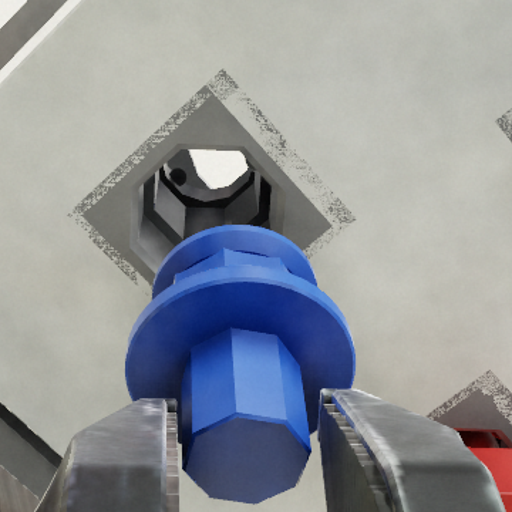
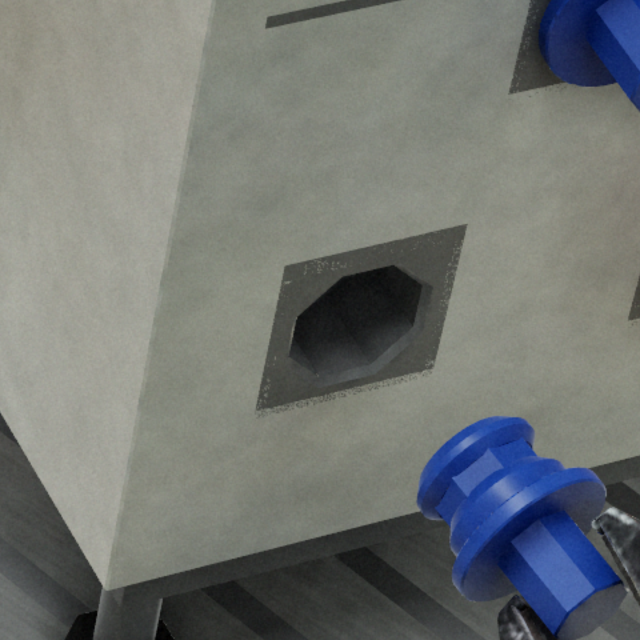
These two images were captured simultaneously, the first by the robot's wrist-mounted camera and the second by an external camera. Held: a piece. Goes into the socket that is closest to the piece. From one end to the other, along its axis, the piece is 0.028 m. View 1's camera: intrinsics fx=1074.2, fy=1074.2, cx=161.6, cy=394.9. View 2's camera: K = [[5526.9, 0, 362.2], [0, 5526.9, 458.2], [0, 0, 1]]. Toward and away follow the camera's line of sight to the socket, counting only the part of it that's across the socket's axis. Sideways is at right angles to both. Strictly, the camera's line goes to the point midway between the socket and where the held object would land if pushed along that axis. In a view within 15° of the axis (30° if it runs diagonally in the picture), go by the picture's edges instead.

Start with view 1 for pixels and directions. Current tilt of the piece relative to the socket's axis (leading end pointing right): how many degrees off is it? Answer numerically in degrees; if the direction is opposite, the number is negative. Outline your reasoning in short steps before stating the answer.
Leading end at (233, 285)
20 mm back along its center line: (242, 404)
If it were straight, that would be at (237, 364)
The difference has a component of 4.4 px right
At about 10.53 px/mm, that's 4.4 / 10.53 = 0.4 mm
Its tail end leans asin(0.4 / 20) = 1° that way, so its leading end points left
Answer: -1

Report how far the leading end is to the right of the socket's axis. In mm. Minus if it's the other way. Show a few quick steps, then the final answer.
Leading end at (233, 285), socket at (208, 220)
Gap along the axis ≈ 28.9 mm
Pushed straight in, it lands at (229, 205)
Its miss has a component of 21.9 px right
Scale that way ≈ 7.43 px/mm
Offset = 21.9 / 7.43 = 2.9 mm
Answer: 2.9

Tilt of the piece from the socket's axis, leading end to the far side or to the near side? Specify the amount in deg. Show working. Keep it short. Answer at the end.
If it were straight, the piece would be seen about 22° from end-on
It's seen about 35° from end-on
Its tail end leans 35 - 22 = 13° to the far side, so its leading end points to the near side
Answer: 13° to the near side
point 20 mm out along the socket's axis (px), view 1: (207, 273)
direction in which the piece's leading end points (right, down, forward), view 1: [0.01, -0.65, 0.76]
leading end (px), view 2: (464, 454)
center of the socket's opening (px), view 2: (359, 324)
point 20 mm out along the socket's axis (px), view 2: (426, 427)
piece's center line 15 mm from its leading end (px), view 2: (532, 539)
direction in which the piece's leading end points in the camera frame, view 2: [-0.57, -0.72, 0.39]
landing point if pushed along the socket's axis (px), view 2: (365, 304)

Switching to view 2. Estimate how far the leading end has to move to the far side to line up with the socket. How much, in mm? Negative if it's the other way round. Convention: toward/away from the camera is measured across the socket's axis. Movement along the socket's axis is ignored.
2.8

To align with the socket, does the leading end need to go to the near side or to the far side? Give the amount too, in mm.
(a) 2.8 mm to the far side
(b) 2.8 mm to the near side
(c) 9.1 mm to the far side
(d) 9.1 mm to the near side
a
